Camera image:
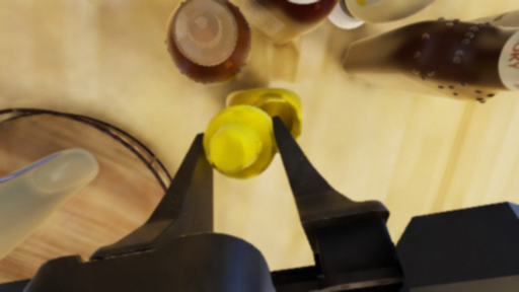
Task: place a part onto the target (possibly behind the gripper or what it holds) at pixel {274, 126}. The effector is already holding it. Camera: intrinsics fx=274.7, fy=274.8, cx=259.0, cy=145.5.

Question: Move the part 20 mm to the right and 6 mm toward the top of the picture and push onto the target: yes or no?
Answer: No. Tilt the part's rear end 14° to the right and 6° toward the bottom of the picture, pivoting on its leading end. Then make that move, and guide it straight on.
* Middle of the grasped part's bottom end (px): (244, 139)
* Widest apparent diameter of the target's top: 56 px
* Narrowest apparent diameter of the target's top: 54 px
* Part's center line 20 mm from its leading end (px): (237, 144)
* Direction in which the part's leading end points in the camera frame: [0.12, -0.16, 0.98]
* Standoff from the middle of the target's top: 7 mm
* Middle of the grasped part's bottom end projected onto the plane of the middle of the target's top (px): (243, 137)
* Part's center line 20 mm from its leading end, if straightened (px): (247, 148)
